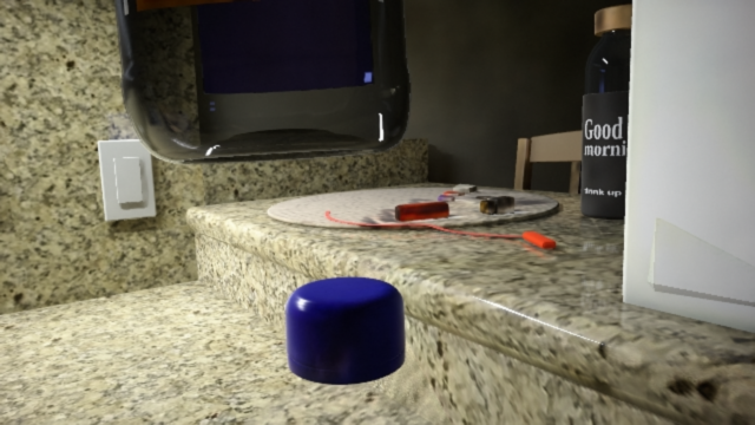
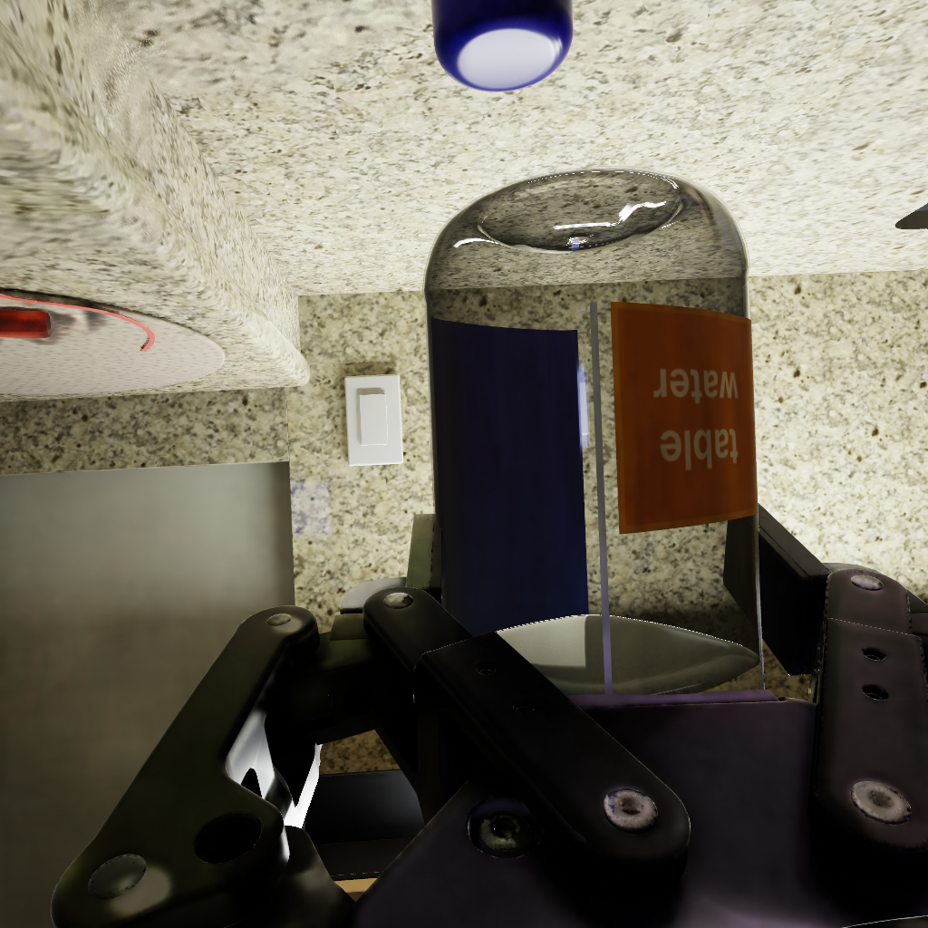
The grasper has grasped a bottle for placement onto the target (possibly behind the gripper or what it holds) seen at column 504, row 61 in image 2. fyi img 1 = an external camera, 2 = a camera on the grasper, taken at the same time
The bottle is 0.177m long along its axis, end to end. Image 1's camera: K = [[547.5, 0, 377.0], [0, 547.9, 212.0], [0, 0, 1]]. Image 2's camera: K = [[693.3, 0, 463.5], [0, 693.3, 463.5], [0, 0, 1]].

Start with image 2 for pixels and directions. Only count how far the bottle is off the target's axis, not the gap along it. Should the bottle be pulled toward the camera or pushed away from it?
pulled
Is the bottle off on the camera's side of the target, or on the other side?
the other side
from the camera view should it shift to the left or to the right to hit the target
to the left
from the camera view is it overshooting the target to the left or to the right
to the right
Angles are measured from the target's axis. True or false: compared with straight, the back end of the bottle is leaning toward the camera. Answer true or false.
false
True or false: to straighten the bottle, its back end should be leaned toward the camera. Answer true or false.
true
